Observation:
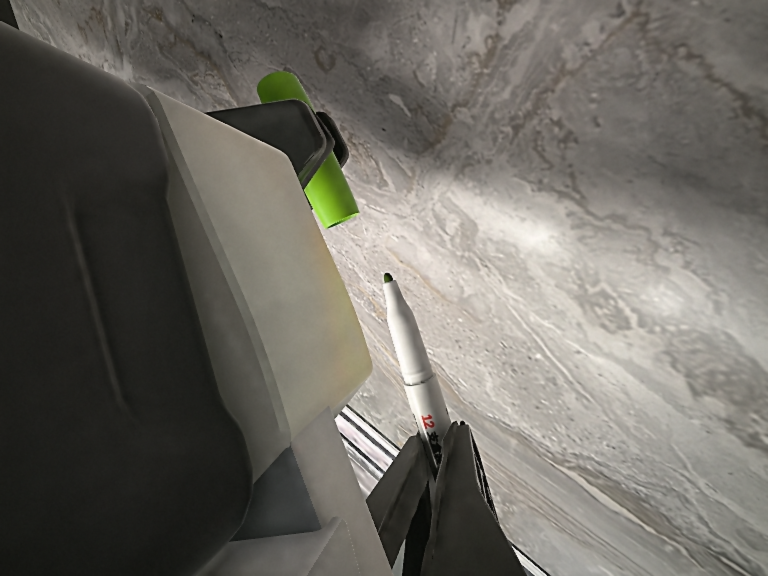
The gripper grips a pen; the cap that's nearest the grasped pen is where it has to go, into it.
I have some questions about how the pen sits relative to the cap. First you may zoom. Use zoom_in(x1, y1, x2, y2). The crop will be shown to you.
zoom_in(260, 130, 510, 380)
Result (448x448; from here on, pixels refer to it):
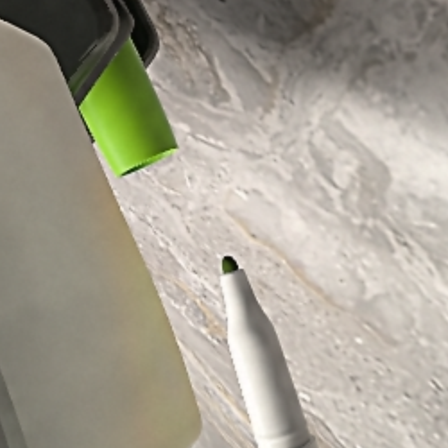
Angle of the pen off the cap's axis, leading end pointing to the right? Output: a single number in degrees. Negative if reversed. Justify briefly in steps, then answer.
Leading end at [226, 255]
20 mm back along its center line: [263, 373]
If it were straight, that would be at [279, 366]
The difference has a component of 17.4 px to the left
At about 6.19 px/mm, that's 17.4 / 6.19 = 2.8 mm
Its rear end leans asin(2.8 / 20) = 8° that way, so its leading end points to the right
So: 8
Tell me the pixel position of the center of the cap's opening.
[147, 162]
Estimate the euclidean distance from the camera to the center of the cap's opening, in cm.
12.6 cm
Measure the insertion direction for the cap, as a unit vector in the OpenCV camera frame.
[-0.43, -0.90, -0.09]
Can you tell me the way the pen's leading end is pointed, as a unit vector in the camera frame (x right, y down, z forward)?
[-0.30, -0.95, -0.08]
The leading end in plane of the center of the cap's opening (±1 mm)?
No
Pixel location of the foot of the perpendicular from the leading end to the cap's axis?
[198, 268]
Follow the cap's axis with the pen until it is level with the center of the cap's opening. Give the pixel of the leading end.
[175, 149]
